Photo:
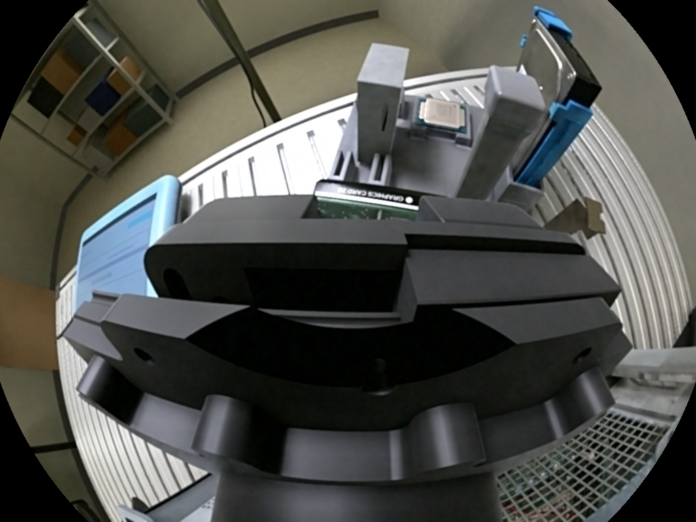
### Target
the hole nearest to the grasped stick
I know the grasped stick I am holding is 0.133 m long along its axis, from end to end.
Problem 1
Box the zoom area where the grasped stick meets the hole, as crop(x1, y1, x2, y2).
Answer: crop(300, 70, 500, 270)
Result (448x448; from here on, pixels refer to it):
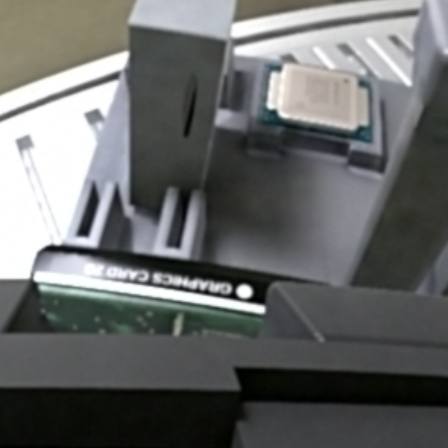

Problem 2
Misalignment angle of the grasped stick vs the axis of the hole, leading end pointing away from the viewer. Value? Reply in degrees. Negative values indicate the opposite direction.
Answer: 0

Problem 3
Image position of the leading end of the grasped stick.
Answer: (177, 332)

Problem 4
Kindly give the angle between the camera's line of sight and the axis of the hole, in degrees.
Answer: 44 degrees

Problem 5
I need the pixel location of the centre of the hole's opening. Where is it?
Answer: (188, 107)

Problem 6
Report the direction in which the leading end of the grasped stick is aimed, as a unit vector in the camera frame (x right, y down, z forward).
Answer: [0.23, -0.95, 0.22]

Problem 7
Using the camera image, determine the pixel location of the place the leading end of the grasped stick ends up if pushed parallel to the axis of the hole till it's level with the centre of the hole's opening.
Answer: (218, 127)

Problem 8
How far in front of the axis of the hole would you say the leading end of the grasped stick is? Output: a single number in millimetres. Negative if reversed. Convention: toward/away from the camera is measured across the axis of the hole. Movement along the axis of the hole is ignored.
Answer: -6.9

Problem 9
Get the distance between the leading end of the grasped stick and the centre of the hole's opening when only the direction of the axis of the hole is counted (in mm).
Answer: 81.9 mm
